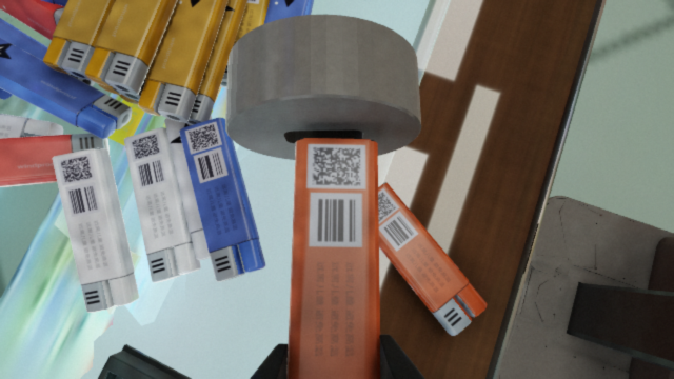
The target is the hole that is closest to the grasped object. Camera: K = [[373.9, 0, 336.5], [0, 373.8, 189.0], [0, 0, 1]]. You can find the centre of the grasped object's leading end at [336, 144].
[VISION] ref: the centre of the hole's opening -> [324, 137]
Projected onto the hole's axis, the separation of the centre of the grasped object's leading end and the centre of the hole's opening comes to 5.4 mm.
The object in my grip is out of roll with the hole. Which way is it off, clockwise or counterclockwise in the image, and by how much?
Clockwise, by 3°.
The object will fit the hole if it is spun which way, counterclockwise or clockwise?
counterclockwise
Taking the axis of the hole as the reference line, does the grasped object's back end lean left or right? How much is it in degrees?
left, 1 degree
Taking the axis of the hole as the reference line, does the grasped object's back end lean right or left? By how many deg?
left, 1 degree
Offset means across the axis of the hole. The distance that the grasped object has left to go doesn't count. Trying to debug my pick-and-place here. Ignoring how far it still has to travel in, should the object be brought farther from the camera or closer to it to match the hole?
Farther
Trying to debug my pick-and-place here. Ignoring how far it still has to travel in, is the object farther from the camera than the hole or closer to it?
Closer
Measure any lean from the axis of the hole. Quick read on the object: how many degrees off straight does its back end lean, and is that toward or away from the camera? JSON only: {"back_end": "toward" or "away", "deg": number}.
{"back_end": "toward", "deg": 2}
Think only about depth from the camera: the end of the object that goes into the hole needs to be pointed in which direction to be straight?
Toward the camera
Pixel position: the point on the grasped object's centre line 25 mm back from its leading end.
[335, 224]
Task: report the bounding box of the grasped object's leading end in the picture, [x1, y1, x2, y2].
[295, 137, 377, 151]
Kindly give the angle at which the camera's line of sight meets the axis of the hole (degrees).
71 degrees
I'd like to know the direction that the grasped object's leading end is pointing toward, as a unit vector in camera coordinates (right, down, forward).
[0.01, -0.97, 0.23]
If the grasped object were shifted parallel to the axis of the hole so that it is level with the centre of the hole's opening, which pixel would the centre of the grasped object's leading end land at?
[336, 128]
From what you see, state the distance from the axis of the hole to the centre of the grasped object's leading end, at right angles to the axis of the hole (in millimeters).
9.4 mm
